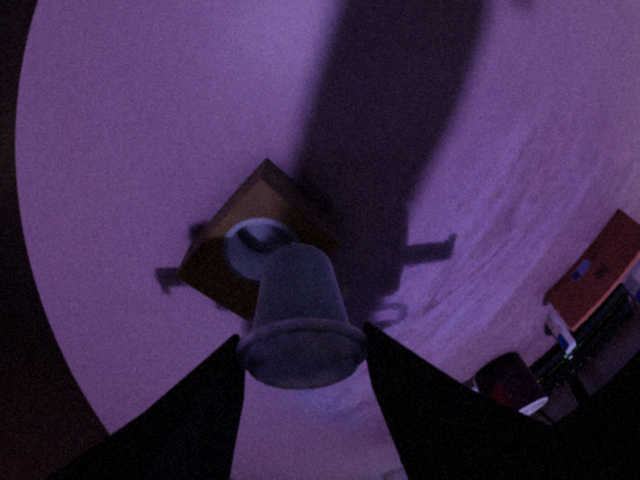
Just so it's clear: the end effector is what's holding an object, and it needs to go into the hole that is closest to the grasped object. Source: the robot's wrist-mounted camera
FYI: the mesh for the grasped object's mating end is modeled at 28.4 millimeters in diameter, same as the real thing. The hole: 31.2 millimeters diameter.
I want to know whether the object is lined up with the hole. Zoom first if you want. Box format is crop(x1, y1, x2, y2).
crop(180, 140, 490, 450)
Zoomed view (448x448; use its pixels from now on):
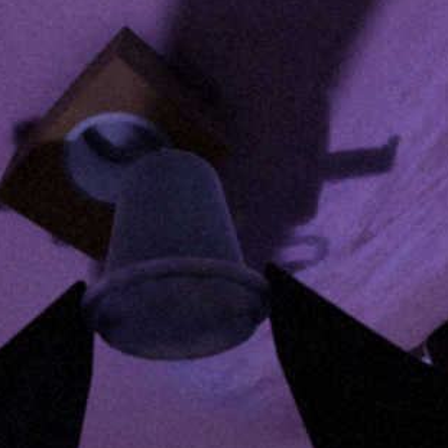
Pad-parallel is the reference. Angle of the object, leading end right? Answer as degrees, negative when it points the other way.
0.3
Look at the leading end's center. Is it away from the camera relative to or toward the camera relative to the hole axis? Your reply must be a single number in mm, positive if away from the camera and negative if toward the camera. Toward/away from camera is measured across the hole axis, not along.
-8
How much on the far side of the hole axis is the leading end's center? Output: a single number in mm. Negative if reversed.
-8
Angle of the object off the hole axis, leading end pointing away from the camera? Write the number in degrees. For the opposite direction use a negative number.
-6.9
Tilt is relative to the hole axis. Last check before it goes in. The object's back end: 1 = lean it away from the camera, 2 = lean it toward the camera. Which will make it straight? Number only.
2
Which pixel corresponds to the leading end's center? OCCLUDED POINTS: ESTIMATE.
[170, 183]
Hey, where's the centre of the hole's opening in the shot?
[119, 165]
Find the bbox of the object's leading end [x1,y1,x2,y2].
[122, 146, 217, 213]
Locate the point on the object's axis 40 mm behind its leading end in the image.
[178, 330]
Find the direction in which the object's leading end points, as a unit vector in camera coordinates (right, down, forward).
[-0.09, -0.65, 0.76]
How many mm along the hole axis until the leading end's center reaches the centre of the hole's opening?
17 mm
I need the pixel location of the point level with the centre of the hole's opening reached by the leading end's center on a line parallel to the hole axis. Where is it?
[169, 145]
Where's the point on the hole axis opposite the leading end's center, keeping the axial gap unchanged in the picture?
[113, 204]
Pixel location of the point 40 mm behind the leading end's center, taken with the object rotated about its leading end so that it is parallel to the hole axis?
[175, 319]
